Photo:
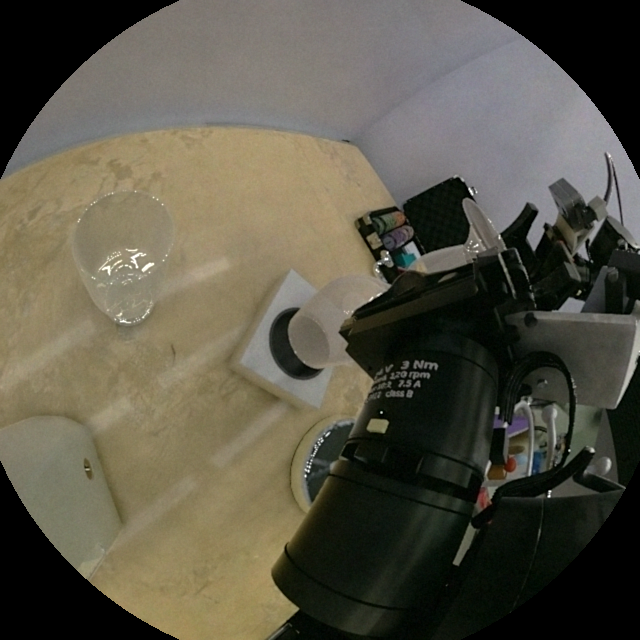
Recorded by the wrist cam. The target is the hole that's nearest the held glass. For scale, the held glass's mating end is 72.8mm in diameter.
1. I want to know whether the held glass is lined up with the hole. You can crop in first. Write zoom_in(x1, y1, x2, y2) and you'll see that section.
zoom_in(200, 130, 550, 480)
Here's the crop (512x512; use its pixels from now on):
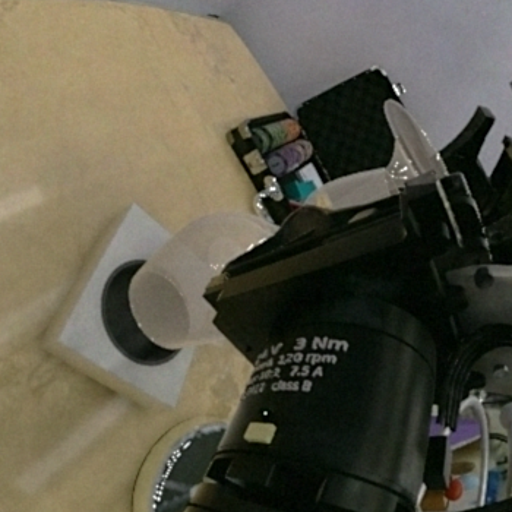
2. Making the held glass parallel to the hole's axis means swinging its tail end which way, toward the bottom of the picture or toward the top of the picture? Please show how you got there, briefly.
Leading end at (162, 308)
50 mm back along its center line: (215, 278)
If it were straight, that would be at (210, 292)
The difference has a component of 12.2 px toward the top of the picture
At about 1.58 px/mm, that's 12.2 / 1.58 = 7.7 mm
Its tail end leans asin(7.7 / 50) = 9° that way, so its leading end points toward the bottom of the picture
Answer: Down
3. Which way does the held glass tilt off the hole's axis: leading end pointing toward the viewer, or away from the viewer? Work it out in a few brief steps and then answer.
Leading end at (162, 308)
50 mm back along its center line: (215, 278)
If it were straight, that would be at (210, 292)
The difference has a component of 10.5 px away from the viewer
At about 1.04 px/mm, that's 10.5 / 1.04 = 10.1 mm
Its tail end leans asin(10.1 / 50) = 12° that way, so its leading end points toward the viewer
Answer: Toward
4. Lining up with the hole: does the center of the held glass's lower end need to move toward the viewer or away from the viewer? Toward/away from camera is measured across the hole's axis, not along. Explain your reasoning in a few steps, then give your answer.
Leading end at (162, 308), hole at (149, 311)
Gap along the axis ≈ 9.8 mm
Pushed straight in, it lands at (154, 310)
Its miss has a component of 5.0 px away from the viewer
Scale that way ≈ 1.07 px/mm
Offset = 5.0 / 1.07 = 4.7 mm
Answer: Toward
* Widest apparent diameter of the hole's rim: 100 px
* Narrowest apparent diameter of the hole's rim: 79 px
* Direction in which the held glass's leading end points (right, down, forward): [-0.71, 0.43, 0.56]
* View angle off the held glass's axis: 52°
